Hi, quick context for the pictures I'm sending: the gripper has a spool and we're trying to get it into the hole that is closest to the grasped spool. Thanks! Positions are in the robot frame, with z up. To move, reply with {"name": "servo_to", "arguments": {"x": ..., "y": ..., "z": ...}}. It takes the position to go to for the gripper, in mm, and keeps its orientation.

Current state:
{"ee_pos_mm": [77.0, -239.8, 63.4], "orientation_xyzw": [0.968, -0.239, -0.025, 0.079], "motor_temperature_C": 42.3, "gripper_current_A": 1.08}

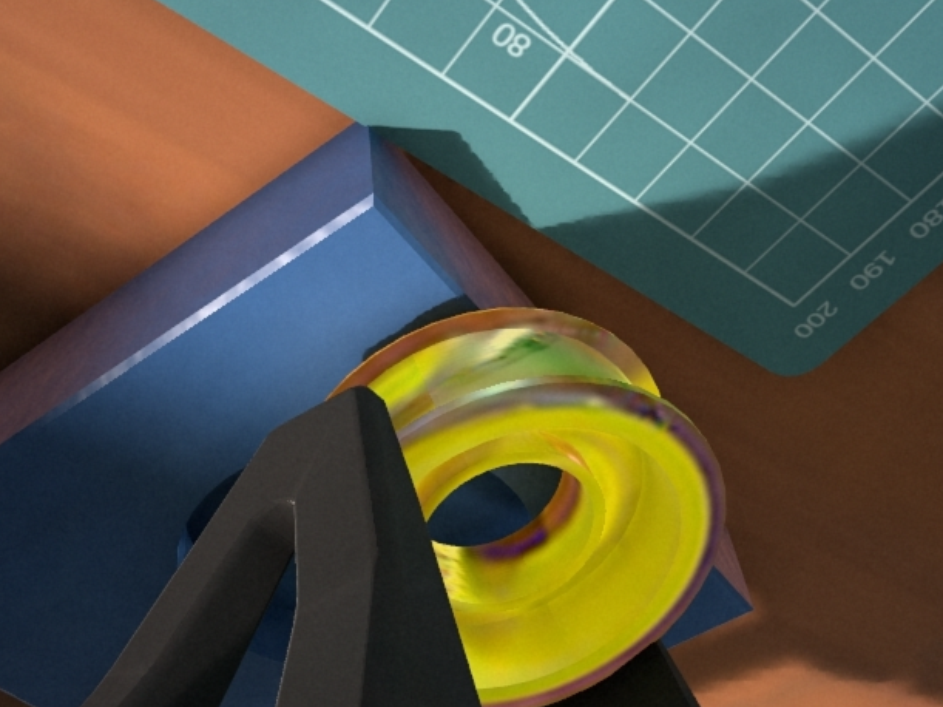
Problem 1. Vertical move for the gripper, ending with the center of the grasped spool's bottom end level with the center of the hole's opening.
{"name": "servo_to", "arguments": {"x": 77.0, "y": -239.8, "z": 55.5}}
